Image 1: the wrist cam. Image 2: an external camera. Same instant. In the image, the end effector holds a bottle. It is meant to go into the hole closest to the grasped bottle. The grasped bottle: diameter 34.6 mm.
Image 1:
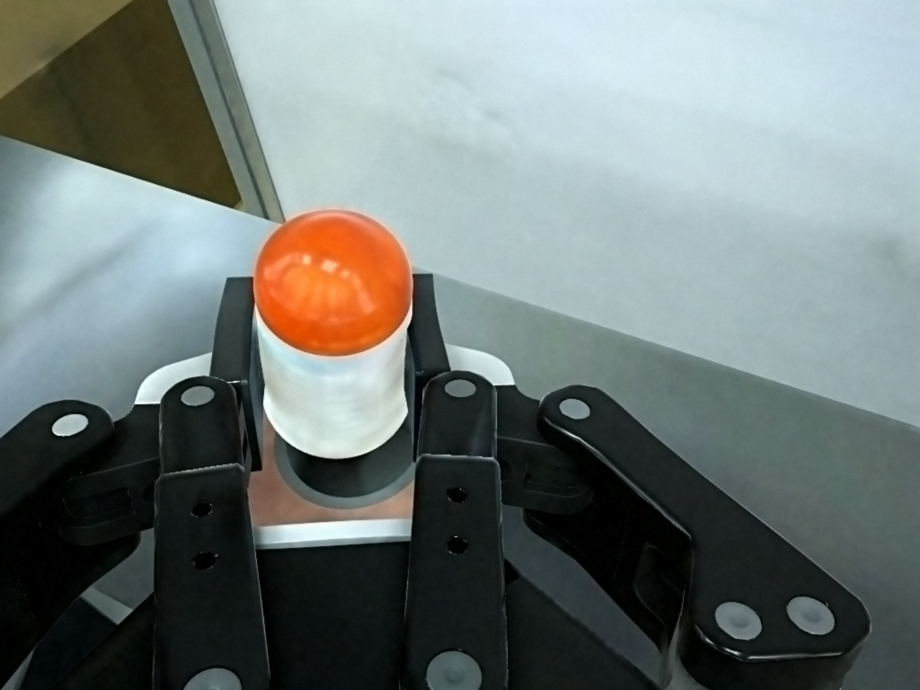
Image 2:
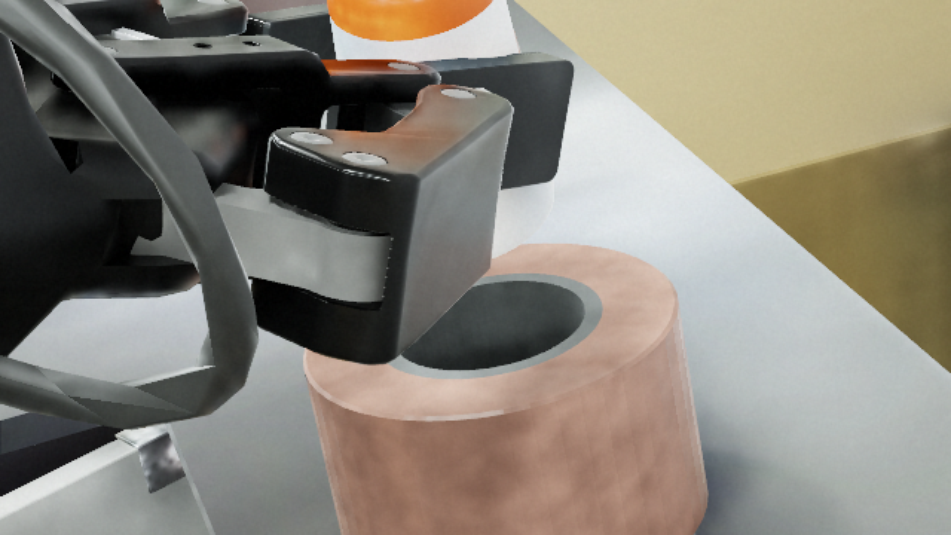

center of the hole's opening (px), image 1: (353, 435)
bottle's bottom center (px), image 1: (338, 392)
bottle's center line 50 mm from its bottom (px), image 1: (333, 275)
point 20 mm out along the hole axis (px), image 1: (340, 392)
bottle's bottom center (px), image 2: (460, 212)
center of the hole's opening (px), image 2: (489, 324)
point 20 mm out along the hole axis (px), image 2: (470, 224)
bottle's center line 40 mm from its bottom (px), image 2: (420, 23)
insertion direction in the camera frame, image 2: [0.17, 0.90, 0.41]
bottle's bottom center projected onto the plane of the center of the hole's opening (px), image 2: (482, 328)
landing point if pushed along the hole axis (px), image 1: (353, 441)
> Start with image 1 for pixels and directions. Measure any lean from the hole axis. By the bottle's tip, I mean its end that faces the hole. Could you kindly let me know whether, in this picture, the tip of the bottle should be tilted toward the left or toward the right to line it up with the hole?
The tip should be tilted toward the right.
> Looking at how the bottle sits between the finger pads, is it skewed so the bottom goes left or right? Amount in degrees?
left, 1 degree
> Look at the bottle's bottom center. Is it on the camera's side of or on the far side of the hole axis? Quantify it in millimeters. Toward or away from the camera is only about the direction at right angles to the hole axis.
camera's side, 1.8 mm
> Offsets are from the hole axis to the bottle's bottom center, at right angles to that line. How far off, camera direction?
1.8 mm too close to the camera.
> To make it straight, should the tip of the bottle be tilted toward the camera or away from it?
The tip should be tilted 11° toward the camera.
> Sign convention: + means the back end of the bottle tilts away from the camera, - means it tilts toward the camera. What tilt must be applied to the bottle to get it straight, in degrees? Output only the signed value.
+11
